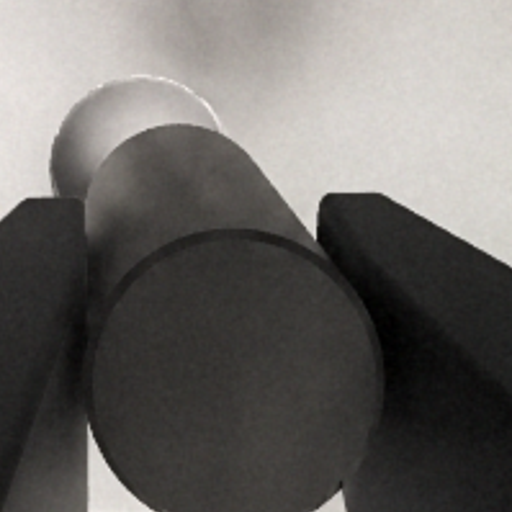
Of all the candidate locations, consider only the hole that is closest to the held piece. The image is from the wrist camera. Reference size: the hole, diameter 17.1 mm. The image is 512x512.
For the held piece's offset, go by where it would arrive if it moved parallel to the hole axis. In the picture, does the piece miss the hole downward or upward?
It misses downward in the picture.
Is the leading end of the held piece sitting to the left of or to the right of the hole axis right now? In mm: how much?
2.3 mm right
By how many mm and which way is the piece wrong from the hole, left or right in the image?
2.3 mm right
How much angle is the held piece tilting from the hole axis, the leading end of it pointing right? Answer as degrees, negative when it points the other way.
1
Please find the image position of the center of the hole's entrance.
(141, 167)
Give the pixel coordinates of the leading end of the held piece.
(178, 219)
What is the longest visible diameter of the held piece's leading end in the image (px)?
193
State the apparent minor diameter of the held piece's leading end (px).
189
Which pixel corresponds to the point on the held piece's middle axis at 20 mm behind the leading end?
(195, 268)
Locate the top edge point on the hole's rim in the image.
(141, 76)
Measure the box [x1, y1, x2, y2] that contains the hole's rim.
[52, 77, 231, 258]
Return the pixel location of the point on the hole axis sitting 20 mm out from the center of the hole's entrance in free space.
(153, 200)
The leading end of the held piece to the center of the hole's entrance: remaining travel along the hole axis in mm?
Can't tell exactly from nearly end-on: about 11 to 27 mm. A side view would settle it.
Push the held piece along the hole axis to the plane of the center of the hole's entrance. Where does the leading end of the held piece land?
(165, 188)
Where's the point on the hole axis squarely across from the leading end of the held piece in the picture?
(151, 195)
